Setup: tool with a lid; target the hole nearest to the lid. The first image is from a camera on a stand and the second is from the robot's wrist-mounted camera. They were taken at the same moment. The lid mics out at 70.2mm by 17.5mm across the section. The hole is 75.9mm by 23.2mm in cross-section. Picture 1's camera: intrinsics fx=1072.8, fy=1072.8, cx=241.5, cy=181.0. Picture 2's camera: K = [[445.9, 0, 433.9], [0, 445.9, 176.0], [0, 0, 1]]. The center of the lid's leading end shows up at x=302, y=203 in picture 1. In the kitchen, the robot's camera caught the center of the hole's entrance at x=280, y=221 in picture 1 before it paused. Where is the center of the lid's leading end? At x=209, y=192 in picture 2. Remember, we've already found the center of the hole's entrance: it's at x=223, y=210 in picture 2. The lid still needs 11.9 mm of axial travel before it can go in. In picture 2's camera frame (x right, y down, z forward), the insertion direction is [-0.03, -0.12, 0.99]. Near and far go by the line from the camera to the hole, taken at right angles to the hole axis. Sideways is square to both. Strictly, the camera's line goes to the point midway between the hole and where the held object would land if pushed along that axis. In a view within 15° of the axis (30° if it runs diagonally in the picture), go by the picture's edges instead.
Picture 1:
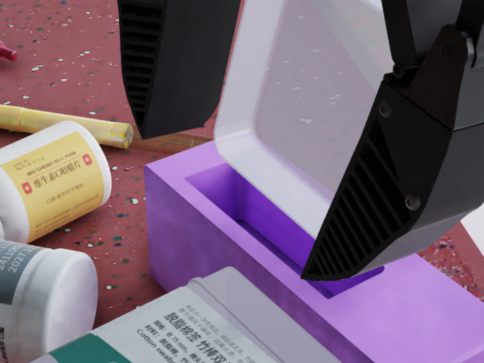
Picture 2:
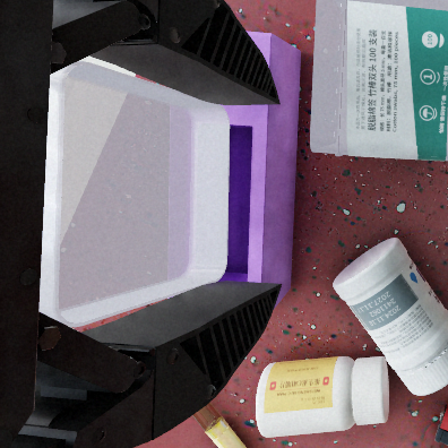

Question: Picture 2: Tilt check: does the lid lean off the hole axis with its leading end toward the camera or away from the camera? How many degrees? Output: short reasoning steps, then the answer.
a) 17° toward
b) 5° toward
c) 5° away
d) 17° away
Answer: Leading end at x=209, y=192
50 mm back along its center line: x=105, y=192
If it were straight, that would be at x=131, y=218
The difference has a component of 15.0 px away from the camera
At about 3.28 px/mm, that's 15.0 / 3.28 = 4.6 mm
Its back end leans asin(4.6 / 50) = 5° that way, so its leading end points toward the camera
=> b
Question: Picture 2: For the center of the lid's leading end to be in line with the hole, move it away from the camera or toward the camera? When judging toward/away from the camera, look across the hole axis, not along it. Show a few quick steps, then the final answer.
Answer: Picture 2: leading end at x=209, y=192, hole at x=223, y=210
Picture 1: leading end at x=302, y=203, hole at x=280, y=221
Let g be the gap along the axis, d the offset away from picture 2's camera, and s the offset downward in picture 2
s ≈ -9.0 mm
In picture 2 it looks 1.6 mm out along the axis: 0.44 g + 0.9 d + 0.04 s = 1.6
In picture 1 it looks 5.4 mm out along the axis: 0.81 g + 0.52 d + 0.26 s = 5.4
Solving: g = 11.9 mm, d = -3.6 mm
=> Away
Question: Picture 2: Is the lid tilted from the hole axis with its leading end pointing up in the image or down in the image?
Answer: Down
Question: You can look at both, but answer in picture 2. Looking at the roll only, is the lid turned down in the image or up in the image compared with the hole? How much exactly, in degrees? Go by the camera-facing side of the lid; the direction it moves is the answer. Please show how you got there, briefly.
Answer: Across its leading end, its midline runs from x=208, y=269 to x=211, y=116
Matched to the hole, that would run from x=201, y=269 to x=217, y=116
So it's rolled about 5° up in the image
=> Up, 5°
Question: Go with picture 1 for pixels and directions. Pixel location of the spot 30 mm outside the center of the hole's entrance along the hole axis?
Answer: x=282, y=139
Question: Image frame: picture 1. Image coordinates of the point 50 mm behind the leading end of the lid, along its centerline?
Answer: x=347, y=59
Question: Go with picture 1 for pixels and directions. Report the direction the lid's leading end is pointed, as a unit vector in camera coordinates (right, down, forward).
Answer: [-0.22, 0.80, 0.56]
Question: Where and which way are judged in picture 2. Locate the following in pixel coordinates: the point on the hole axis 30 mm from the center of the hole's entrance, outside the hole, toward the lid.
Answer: x=188, y=225
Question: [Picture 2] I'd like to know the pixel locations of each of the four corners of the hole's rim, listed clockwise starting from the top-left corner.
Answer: x=198, y=121, x=252, y=126, x=247, y=294, x=194, y=290
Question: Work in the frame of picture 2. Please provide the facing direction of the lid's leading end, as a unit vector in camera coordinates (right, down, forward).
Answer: [0.13, 0.04, 0.99]
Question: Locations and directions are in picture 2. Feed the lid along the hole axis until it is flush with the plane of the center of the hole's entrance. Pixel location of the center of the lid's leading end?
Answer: x=222, y=188
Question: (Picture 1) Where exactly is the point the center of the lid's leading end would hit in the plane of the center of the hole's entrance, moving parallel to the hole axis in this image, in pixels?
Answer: x=300, y=235
